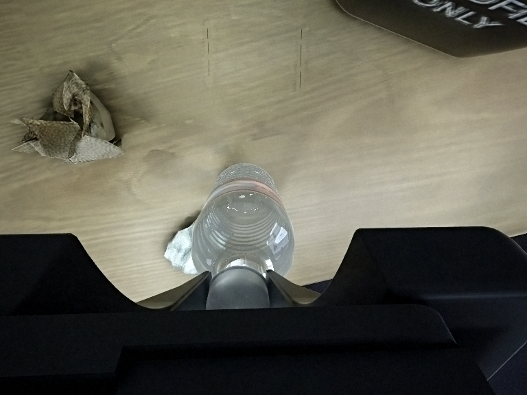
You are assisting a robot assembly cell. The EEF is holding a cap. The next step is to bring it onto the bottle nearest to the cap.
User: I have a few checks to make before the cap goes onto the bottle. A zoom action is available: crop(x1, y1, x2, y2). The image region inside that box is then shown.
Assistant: crop(170, 230, 290, 350)
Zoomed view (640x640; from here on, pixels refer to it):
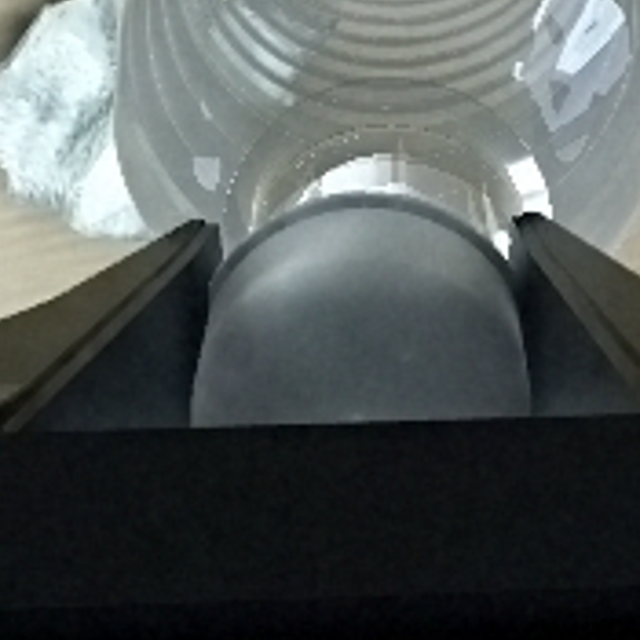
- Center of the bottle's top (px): (387, 297)
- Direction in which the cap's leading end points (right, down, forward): [-0.06, -0.16, 0.99]
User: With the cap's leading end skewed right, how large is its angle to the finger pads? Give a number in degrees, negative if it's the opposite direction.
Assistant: 0
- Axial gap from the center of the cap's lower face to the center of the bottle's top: 5 mm
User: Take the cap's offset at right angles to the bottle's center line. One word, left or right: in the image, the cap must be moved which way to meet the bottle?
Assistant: right
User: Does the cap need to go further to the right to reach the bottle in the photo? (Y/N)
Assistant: Y
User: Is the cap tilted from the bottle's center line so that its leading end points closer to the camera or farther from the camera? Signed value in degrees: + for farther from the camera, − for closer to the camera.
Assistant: 5
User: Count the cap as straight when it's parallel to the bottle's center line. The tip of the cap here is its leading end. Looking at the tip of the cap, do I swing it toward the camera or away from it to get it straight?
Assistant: Toward
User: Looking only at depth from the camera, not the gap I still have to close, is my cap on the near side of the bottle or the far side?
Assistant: It's on the far side.
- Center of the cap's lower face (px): (364, 352)
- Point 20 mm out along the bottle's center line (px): (383, 436)
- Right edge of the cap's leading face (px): (536, 355)
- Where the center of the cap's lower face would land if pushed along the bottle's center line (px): (366, 322)
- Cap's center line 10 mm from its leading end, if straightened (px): (361, 423)
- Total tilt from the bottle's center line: 5 degrees
